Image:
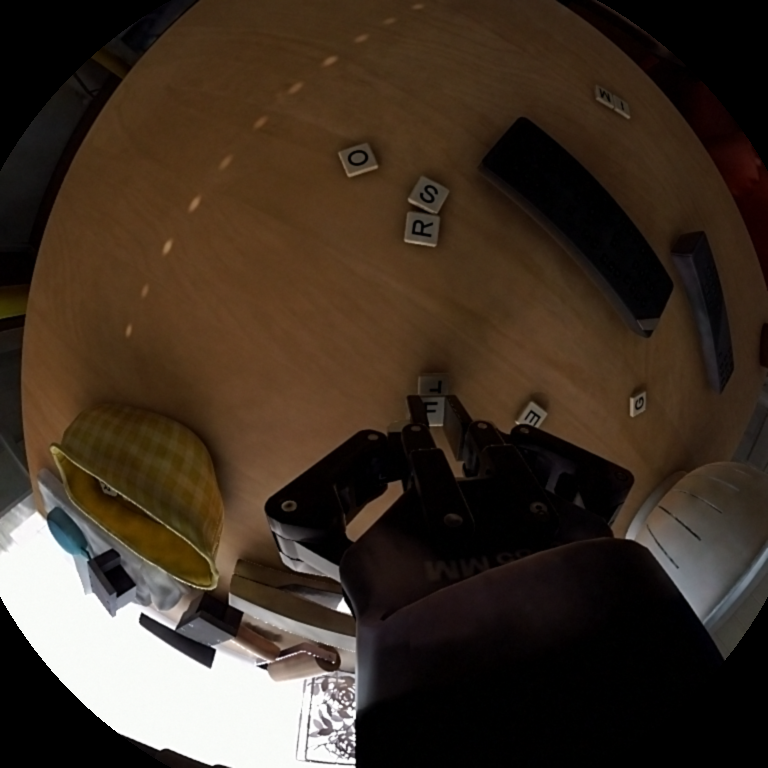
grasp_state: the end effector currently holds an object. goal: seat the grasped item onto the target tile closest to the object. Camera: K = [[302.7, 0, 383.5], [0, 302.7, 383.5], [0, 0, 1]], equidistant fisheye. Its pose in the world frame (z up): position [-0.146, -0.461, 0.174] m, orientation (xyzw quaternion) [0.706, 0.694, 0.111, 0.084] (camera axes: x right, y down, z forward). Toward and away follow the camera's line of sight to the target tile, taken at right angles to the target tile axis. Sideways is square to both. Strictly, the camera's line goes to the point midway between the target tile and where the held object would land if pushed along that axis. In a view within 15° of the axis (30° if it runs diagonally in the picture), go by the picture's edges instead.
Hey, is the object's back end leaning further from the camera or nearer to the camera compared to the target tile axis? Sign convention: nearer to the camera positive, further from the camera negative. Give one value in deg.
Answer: 0
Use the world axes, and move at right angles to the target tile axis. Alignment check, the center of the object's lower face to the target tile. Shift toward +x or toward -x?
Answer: -x
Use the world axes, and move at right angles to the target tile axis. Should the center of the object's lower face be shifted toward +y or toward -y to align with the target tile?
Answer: +y
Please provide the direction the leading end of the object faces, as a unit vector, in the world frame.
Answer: [-0.01, 0.00, -1.00]
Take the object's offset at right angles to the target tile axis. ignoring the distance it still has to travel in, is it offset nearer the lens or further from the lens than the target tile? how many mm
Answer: further from the lens, 5.9 mm
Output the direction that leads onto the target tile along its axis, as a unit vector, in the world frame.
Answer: [0.00, 0.00, -1.00]
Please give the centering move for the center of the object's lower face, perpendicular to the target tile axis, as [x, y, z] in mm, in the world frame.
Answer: [-9.2, 4.0, 0.0]
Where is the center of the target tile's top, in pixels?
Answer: [434, 389]
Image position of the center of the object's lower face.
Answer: [429, 408]
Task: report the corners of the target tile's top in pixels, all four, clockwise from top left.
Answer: [419, 374], [450, 374], [448, 404], [418, 405]
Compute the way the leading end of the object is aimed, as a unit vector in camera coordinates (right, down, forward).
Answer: [-0.04, -0.28, 0.96]
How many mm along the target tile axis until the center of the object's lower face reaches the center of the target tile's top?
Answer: 7.0 mm
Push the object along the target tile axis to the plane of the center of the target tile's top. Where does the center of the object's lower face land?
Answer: [427, 404]
